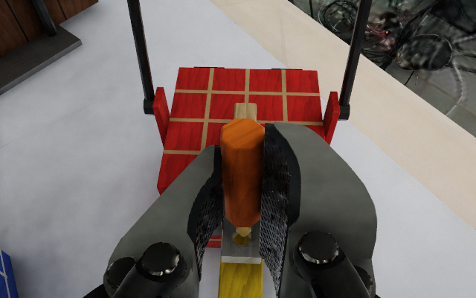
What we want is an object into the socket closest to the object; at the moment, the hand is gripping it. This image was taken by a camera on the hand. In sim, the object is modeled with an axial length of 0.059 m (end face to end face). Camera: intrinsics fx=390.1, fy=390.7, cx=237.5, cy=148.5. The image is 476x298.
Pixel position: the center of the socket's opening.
[241, 235]
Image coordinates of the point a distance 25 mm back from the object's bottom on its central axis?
[243, 198]
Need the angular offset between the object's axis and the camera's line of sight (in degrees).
29
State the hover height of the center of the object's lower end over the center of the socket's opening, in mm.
2
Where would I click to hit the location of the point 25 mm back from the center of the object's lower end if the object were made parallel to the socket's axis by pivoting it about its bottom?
[243, 204]
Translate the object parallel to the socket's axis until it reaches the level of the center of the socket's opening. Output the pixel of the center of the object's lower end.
[243, 235]
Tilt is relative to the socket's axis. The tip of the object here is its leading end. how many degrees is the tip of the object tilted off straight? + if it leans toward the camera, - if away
+6°
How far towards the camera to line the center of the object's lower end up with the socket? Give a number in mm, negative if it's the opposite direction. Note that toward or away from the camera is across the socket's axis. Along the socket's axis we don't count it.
0
